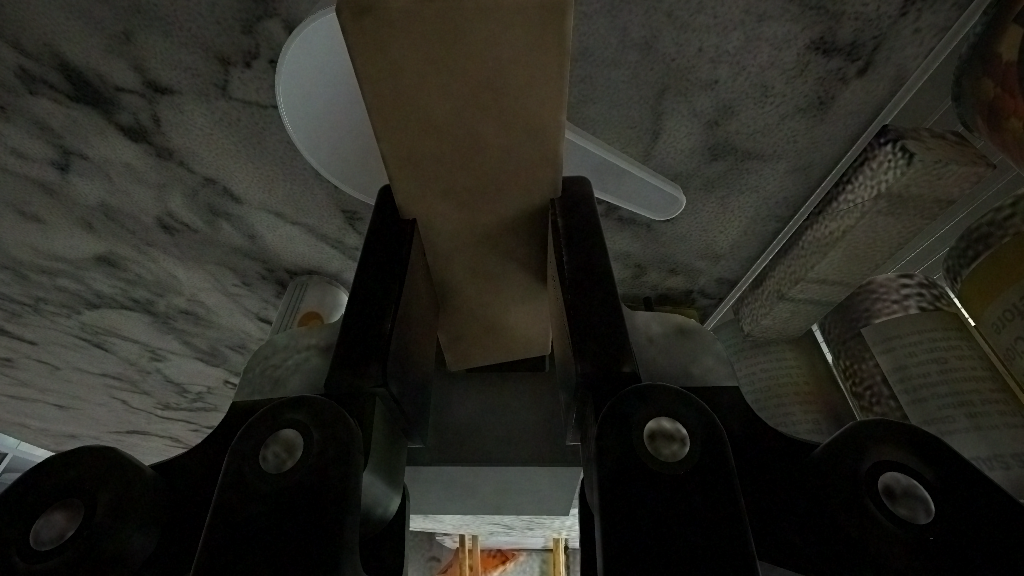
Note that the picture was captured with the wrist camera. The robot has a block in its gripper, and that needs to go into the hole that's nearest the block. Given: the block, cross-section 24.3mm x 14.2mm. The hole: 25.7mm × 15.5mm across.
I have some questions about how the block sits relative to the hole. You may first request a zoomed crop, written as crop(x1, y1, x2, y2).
crop(200, 0, 750, 550)
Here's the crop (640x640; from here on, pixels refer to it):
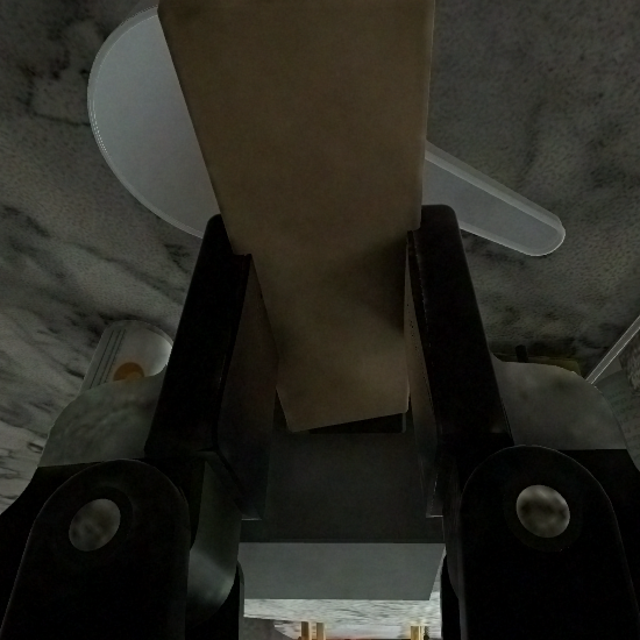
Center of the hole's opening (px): (346, 401)
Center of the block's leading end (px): (344, 394)
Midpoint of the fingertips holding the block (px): (335, 258)
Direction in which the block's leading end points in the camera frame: [0.04, 0.62, 0.78]
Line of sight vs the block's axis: 32°
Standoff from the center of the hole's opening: 5.7 mm
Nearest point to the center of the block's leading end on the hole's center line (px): (344, 387)
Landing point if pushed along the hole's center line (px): (346, 407)
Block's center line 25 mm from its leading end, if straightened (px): (333, 319)

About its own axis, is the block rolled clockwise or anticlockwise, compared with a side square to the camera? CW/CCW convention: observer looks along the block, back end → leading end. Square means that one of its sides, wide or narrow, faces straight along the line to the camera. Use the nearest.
Anticlockwise

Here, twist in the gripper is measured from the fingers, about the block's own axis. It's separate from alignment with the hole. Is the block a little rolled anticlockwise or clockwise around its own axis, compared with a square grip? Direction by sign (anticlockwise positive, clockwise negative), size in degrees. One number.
8

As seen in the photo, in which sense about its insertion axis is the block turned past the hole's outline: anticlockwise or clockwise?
anticlockwise

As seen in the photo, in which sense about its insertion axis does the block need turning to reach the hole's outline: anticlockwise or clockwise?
clockwise

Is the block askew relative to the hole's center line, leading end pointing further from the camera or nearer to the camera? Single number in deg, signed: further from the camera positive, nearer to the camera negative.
-1

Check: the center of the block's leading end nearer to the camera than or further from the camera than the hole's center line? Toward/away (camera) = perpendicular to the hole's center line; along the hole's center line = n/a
Nearer

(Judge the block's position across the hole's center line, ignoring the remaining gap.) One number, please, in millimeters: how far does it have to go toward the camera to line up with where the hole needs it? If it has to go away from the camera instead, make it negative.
-1.6 mm

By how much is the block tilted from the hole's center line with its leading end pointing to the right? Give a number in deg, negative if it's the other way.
-1
